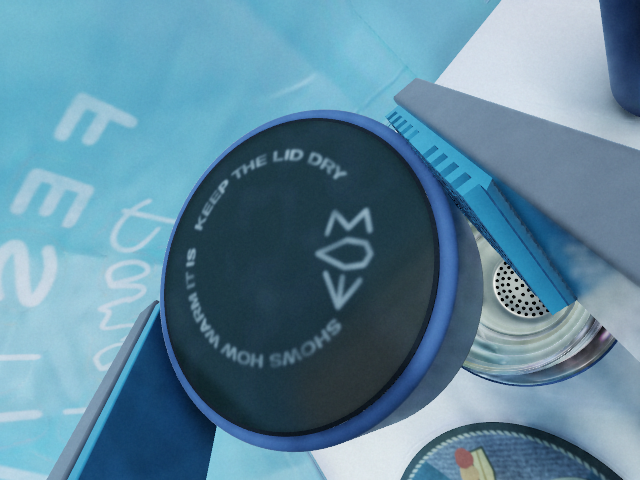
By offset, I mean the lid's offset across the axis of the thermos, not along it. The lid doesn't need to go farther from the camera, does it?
No, it doesn't.
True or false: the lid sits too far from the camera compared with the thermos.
True
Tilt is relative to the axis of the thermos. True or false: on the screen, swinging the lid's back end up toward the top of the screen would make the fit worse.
True
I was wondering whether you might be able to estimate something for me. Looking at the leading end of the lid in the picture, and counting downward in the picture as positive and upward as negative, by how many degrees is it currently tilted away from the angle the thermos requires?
+6°
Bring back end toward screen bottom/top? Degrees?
Toward screen bottom, 6°
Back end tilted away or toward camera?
toward
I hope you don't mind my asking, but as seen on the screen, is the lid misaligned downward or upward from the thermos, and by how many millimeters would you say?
Downward, 8.9 mm
